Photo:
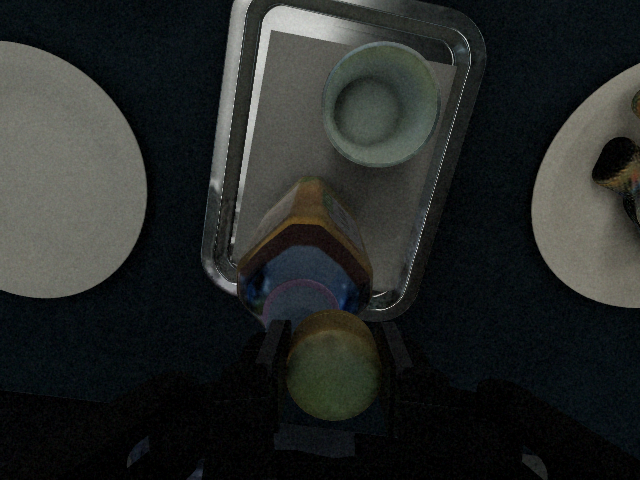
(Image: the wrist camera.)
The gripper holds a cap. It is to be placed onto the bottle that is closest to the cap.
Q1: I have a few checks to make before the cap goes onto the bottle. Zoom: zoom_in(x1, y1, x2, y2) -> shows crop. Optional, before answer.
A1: zoom_in(130, 220, 390, 480)
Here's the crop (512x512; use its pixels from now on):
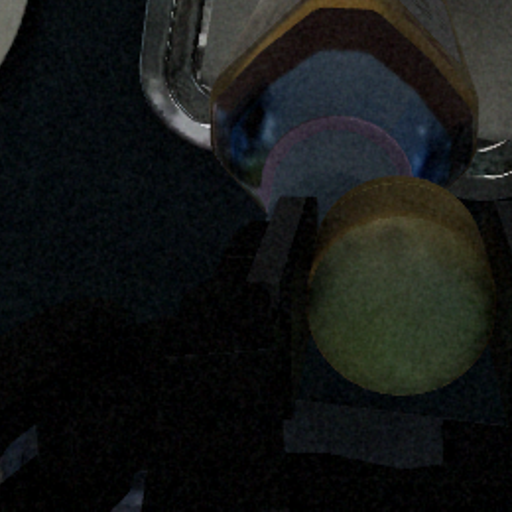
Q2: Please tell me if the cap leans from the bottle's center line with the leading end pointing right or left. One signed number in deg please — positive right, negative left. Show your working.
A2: Leading end at (398, 257)
20 mm back along its center line: (399, 304)
If it were straight, that would be at (400, 323)
The difference has a component of 1.4 px left
At about 6.09 px/mm, that's 1.4 / 6.09 = 0.2 mm
Its tail end leans asin(0.2 / 20) = 1° that way, so its leading end points right
Answer: 1
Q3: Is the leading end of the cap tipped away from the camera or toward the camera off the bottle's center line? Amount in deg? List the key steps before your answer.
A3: Leading end at (398, 257)
20 mm back along its center line: (399, 304)
If it were straight, that would be at (400, 323)
The difference has a component of 17.8 px toward the camera
At about 5.28 px/mm, that's 17.8 / 5.28 = 3.4 mm
Its tail end leans asin(3.4 / 20) = 10° that way, so its leading end points away from the camera
Answer: Away, 10 degrees
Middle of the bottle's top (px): (332, 234)
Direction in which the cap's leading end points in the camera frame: [0.02, -0.11, 0.99]
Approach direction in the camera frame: [0.02, -0.28, 0.96]
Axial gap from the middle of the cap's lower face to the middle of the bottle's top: 8.9 mm
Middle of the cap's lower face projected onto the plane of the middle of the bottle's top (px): (397, 233)
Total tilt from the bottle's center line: 10 degrees
